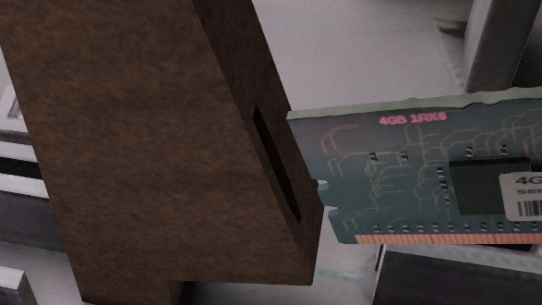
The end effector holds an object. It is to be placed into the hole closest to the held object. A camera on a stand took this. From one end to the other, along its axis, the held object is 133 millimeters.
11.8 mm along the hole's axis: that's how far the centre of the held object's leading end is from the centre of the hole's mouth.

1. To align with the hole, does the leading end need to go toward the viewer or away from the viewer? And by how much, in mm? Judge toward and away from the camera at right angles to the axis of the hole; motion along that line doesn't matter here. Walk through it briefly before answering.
Leading end at (315, 182), hole at (279, 168)
Gap along the axis ≈ 11.8 mm
Pushed straight in, it lands at (240, 185)
Its miss has a component of 39.2 px toward the viewer
Scale that way ≈ 1.86 px/mm
Offset = 39.2 / 1.86 = 21.1 mm
Answer: 21.1 mm away

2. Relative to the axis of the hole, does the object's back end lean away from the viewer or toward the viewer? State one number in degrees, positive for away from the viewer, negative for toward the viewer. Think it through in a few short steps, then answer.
Leading end at (315, 182)
20 mm back along its center line: (461, 176)
If it were straight, that would be at (462, 178)
The difference has a component of 0.3 px toward the viewer
At about 0.74 px/mm, that's 0.3 / 0.74 = 0.4 mm
Its back end leans asin(0.4 / 20) = 1° that way, so its leading end points away from the viewer
Answer: -1

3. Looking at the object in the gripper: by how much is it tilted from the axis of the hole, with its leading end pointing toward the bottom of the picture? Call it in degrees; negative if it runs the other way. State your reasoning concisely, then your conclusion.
Leading end at (315, 182)
20 mm back along its center line: (461, 176)
If it were straight, that would be at (462, 178)
The difference has a component of 3.0 px toward the top of the picture
At about 7.25 px/mm, that's 3.0 / 7.25 = 0.4 mm
Its back end leans asin(0.4 / 20) = 1° that way, so its leading end points toward the bottom of the picture
Answer: 1
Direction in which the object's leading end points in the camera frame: [-0.84, 0.07, 0.54]
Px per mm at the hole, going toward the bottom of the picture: 5.5
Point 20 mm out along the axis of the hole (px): (396, 164)
